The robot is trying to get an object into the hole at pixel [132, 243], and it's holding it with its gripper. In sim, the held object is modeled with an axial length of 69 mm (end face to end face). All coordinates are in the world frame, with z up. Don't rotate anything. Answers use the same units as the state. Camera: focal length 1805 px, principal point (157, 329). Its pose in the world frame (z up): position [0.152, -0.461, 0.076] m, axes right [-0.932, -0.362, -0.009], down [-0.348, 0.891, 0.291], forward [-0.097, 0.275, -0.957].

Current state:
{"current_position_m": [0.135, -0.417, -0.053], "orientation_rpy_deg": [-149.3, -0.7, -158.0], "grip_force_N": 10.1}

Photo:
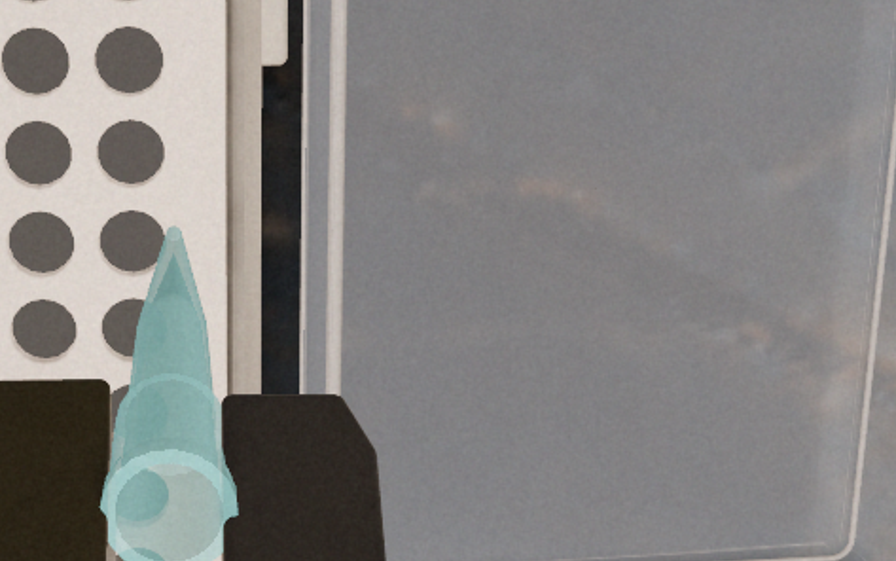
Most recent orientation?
[-149.3, -0.7, -158.0]
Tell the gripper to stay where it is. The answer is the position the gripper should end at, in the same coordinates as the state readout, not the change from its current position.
[0.135, -0.417, -0.053]
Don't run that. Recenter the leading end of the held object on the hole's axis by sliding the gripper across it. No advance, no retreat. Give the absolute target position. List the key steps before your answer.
Now at [0.135, -0.417, -0.053]
Move by [0.002, 0.007, 0.000]
x: 0.135 + 0.002 = 0.137
y: -0.417 + 0.007 = -0.410
z: -0.053 + 0.000 = -0.053
=> [0.137, -0.410, -0.053]
